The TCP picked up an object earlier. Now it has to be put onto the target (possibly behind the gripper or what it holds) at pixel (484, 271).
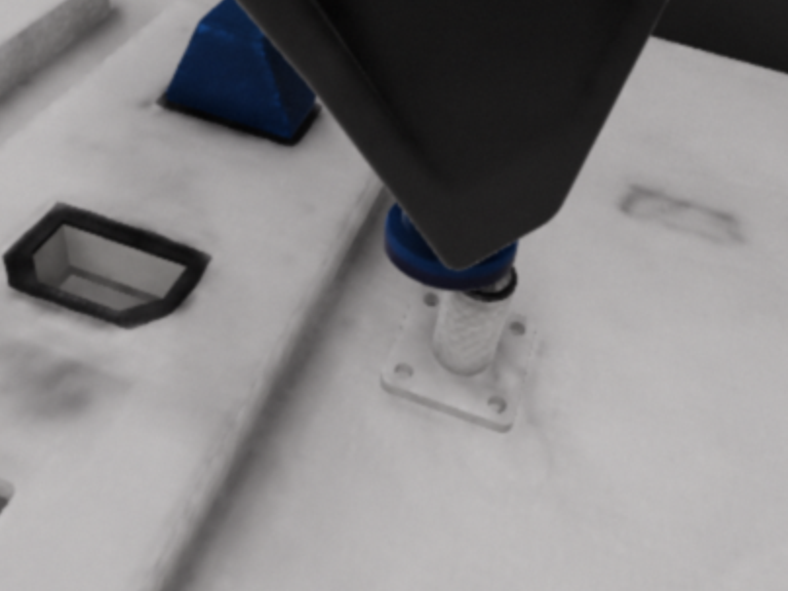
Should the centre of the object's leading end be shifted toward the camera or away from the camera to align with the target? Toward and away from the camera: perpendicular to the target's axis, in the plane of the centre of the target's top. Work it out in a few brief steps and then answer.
Lower end at (448, 248), target at (484, 271)
Gap along the axis ≈ 9.1 mm
Pushed straight on, it lands at (435, 303)
Its miss has a component of 43.6 px toward the camera
Scale that way ≈ 6.45 px/mm
Offset = 43.6 / 6.45 = 6.8 mm
=> away

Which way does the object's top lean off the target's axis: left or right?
left

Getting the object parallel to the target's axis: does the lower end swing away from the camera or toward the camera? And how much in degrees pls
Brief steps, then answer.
If it were straight, the object would be seen about 44° from end-on
It's seen about 52° from end-on
Its top leans 52 - 44 = 8° away from the camera, so its lower end points toward the camera
=> away, 8°

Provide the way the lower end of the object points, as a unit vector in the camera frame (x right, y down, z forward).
[-0.12, 0.88, 0.46]
